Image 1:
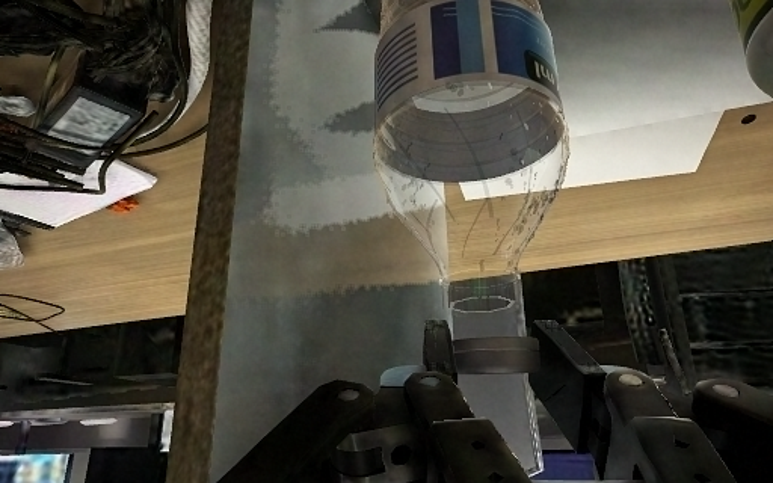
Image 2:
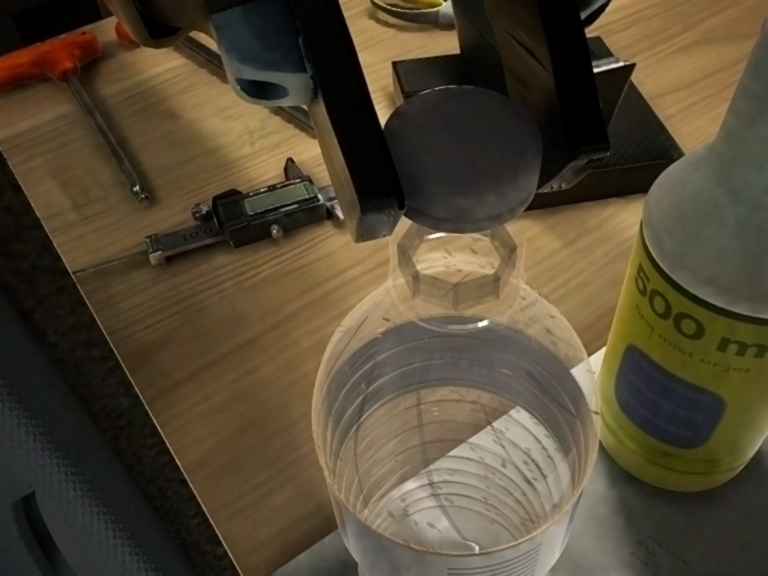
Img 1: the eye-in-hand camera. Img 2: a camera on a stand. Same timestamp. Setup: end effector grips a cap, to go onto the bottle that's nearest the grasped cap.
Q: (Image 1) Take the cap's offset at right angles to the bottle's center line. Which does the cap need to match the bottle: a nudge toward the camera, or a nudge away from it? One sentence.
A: It needs a nudge away from the camera.
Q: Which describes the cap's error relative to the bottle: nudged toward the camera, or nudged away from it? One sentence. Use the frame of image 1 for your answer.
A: It's nudged toward the camera.
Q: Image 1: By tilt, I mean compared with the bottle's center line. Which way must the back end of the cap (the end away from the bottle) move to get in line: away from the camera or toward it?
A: Toward it
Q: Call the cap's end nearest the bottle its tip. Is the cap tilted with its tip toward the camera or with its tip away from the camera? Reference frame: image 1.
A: It's tilted 6° with its tip toward the camera.
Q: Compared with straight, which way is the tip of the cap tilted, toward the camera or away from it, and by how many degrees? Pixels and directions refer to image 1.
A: Toward the camera, 6°
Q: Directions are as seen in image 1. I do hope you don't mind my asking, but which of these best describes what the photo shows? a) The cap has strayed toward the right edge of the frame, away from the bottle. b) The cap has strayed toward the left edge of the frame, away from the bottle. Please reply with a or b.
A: a
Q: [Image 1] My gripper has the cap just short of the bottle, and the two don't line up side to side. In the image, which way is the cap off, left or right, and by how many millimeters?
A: Right, 2.5 mm
